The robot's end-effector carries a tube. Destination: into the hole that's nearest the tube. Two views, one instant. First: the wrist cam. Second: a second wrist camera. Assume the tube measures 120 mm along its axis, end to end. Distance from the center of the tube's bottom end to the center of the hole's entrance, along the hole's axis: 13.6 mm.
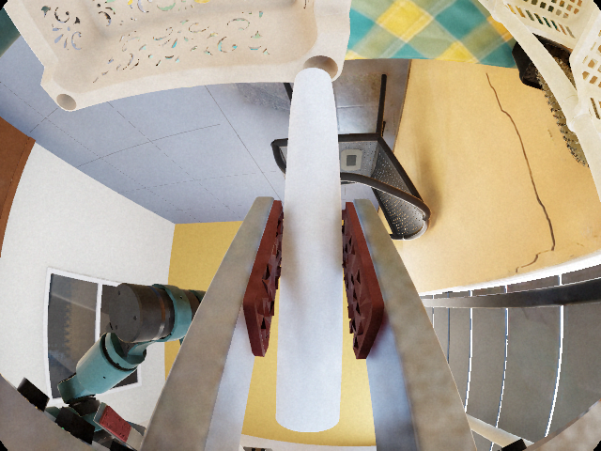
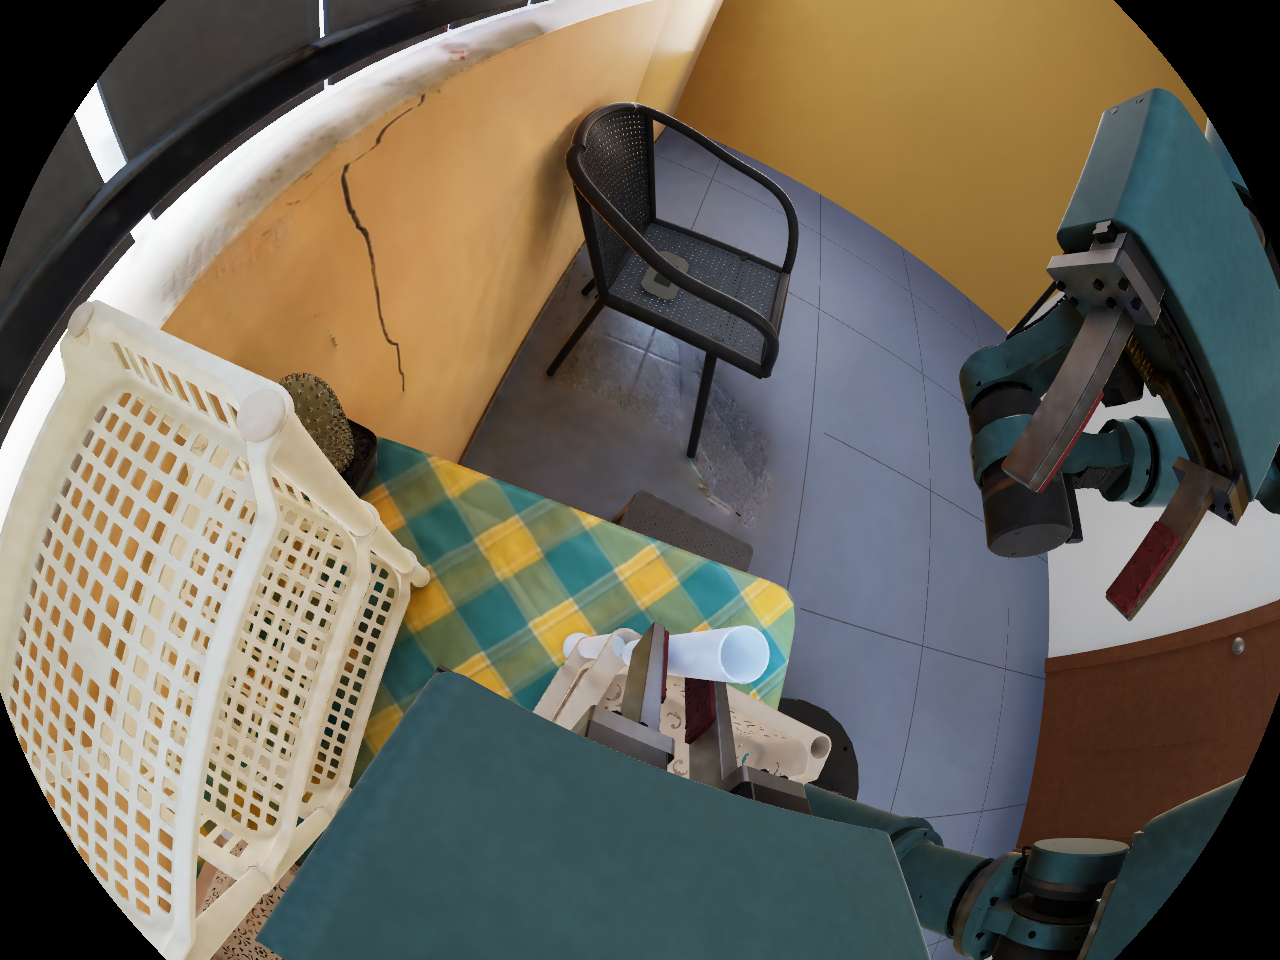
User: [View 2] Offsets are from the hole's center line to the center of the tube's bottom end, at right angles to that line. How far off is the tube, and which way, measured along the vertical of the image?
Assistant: 5.0 mm toward the bottom
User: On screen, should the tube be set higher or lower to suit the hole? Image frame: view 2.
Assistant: higher
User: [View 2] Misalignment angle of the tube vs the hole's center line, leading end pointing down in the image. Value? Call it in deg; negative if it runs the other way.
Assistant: -0.1
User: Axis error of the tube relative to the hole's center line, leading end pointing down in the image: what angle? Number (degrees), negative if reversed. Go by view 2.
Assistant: -0.1
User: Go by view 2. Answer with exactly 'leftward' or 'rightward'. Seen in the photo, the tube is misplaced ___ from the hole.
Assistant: rightward
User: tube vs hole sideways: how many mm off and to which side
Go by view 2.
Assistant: 1.4 mm, right
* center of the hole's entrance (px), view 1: [320, 69]
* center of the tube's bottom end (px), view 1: [312, 81]
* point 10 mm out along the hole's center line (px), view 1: [320, 82]
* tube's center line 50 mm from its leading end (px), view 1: [312, 187]
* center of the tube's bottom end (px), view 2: [635, 654]
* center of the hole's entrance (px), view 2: [626, 645]
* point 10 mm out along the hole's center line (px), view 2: [631, 645]
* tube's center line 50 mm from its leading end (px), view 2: [666, 655]
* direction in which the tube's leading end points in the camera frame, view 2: [-0.28, 0.34, 0.90]
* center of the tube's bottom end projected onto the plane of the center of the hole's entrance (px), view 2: [628, 654]
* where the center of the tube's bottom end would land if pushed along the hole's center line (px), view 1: [312, 62]
